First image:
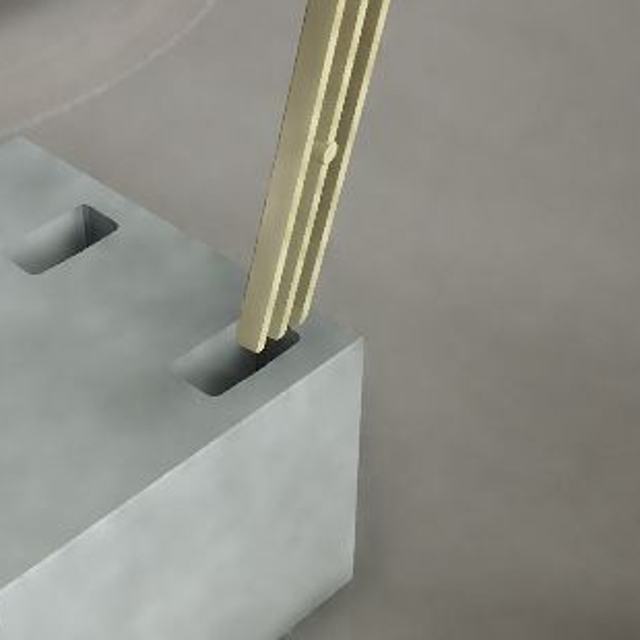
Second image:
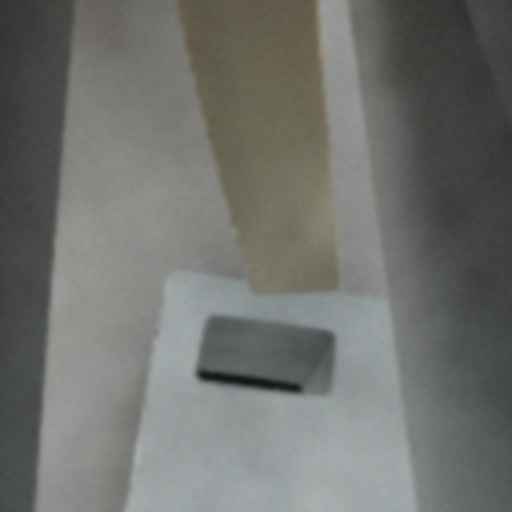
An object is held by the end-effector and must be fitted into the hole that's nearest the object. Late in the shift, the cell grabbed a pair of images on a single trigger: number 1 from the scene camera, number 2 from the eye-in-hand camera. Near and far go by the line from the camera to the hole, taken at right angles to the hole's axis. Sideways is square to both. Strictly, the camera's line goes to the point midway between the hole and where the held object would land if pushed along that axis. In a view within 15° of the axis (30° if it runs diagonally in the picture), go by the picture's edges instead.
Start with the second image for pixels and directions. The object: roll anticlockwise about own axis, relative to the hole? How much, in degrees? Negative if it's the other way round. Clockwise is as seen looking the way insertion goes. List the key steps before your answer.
Across its leading end, its midline runs from [250, 283] to [342, 277]
Matched to the hole, that would run from [250, 277] to [342, 283]
So it's rolled about 8° anticlockwise
Answer: 8
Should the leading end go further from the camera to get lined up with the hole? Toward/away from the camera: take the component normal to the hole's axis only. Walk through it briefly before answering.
The second image: leading end at [296, 280], hole at [267, 354]
The first image: leading end at [270, 333], hole at [236, 352]
Let g be the gap along the axis, d the offset away from the second image's camera, and s the offset to the right in the second image
s ≈ -0.5 mm
In the second image it looks 8.5 mm out along the axis: 0.27 g + 0.96 d + 0.01 s = 8.5
In the first image it looks 2.0 mm out along the axis: 0.75 g - 0.58 d - 0.3 s = 2.0
Solving: g = 7.7 mm, d = 6.7 mm
Answer: no
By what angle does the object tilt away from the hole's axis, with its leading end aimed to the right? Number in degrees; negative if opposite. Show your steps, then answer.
Leading end at [296, 280]
30 mm back along its center line: [272, 147]
If it were straight, that would be at [340, 180]
The difference has a component of 76.0 px to the left
At about 11.5 px/mm, that's 76.0 / 11.5 = 6.6 mm
Its rear end leans asin(6.6 / 30) = 13° that way, so its leading end points to the right
Answer: 13
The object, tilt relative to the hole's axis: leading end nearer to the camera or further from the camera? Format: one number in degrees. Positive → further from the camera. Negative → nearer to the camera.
-1
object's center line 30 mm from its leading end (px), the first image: [334, 75]
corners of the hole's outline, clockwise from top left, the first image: [164, 367], [256, 307], [306, 337], [214, 400]
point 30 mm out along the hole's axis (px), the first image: [230, 123]
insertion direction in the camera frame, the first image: [0.07, 0.77, 0.63]
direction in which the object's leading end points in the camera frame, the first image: [-0.14, 0.81, 0.57]
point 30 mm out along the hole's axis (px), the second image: [304, 274]
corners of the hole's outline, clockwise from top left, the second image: [204, 311], [338, 330], [331, 397], [194, 379]
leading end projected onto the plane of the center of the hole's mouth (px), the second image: [287, 300]
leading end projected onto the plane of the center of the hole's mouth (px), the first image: [270, 386]
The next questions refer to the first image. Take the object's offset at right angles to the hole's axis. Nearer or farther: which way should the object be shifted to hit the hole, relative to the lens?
Farther
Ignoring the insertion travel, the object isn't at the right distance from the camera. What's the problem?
It's too close to the camera.
